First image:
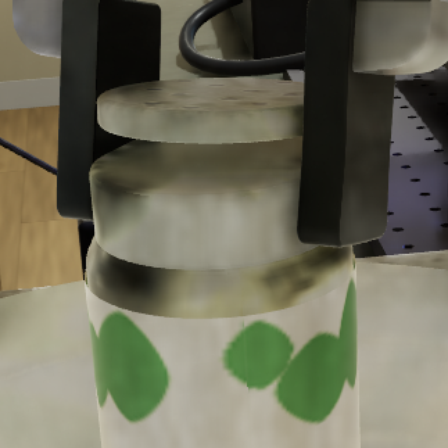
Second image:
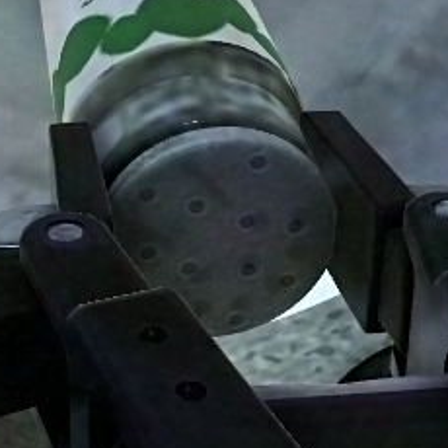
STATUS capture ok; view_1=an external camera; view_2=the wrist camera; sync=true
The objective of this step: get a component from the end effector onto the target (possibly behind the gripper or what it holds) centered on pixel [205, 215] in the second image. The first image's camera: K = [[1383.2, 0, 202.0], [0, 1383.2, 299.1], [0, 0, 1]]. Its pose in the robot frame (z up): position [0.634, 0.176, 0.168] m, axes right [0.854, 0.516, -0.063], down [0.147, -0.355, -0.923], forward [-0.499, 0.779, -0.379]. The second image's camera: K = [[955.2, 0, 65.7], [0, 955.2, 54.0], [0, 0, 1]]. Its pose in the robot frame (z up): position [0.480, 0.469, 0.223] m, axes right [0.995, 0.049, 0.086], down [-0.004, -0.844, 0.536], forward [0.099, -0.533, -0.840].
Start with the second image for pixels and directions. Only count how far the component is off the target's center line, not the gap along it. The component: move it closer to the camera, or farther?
Farther
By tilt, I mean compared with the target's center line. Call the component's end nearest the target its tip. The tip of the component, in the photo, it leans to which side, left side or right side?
left
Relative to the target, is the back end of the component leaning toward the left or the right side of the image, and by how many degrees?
Toward the right side, 2 degrees
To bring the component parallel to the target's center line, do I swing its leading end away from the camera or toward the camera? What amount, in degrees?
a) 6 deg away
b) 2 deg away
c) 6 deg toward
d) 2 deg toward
c
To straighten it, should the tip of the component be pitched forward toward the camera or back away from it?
The tip should be pitched forward toward the camera.
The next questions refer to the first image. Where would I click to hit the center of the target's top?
(212,156)
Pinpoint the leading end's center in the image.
(216,123)
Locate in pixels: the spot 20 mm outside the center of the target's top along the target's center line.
(205,35)
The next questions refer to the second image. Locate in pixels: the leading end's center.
(212,227)
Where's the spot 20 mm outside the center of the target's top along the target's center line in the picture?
(232,304)
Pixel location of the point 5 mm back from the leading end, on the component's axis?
(219,246)
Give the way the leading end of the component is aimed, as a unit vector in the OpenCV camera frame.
[-0.08, -0.44, 0.89]
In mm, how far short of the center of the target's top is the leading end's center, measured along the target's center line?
5.1 mm
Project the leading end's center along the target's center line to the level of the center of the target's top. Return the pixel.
(205,206)
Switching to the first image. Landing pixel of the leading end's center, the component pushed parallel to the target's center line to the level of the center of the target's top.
(218,153)
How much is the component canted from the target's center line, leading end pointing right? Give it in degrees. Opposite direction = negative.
-3
